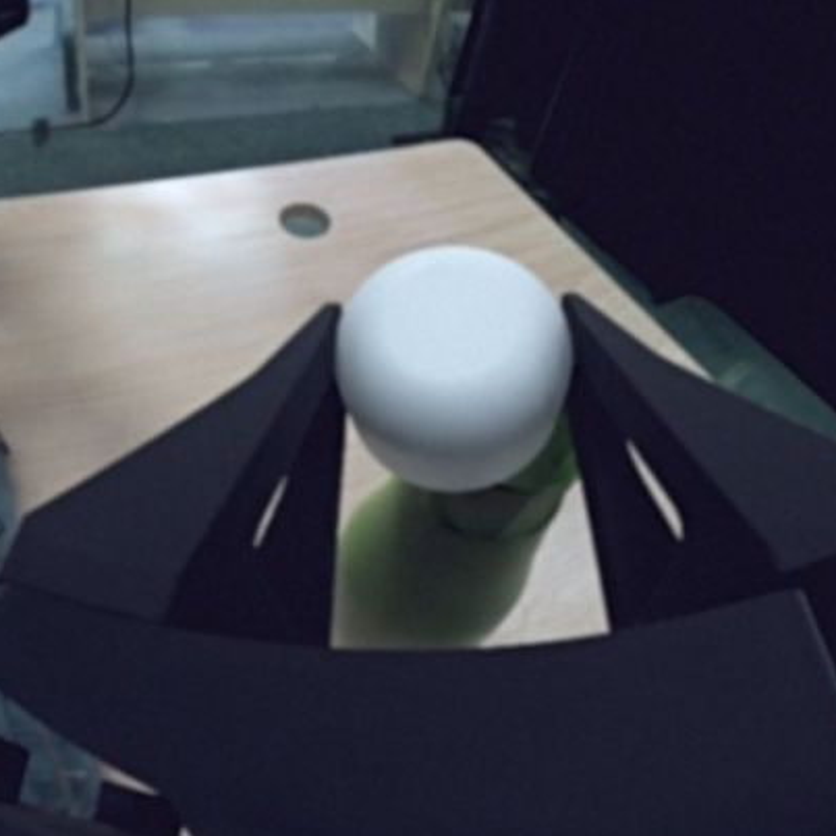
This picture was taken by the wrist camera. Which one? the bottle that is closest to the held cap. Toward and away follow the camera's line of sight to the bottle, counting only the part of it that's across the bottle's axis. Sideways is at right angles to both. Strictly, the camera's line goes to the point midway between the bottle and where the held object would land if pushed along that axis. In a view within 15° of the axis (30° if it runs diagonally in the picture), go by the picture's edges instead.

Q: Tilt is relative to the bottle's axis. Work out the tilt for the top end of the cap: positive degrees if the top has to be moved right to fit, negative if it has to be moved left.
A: +7.7°
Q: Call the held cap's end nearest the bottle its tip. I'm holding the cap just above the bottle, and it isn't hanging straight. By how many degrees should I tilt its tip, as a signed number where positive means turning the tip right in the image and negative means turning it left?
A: -7.7°
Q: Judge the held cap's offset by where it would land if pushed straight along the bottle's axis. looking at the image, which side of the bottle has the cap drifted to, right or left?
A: left
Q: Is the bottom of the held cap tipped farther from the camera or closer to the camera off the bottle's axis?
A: farther
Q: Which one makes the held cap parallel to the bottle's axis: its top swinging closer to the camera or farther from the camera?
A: farther
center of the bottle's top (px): [520, 422]
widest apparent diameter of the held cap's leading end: 209 px
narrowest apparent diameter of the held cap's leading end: 183 px
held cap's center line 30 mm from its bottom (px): [454, 321]
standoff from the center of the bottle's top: 8.4 mm
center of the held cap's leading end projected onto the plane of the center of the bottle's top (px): [444, 414]
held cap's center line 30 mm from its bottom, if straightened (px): [493, 299]
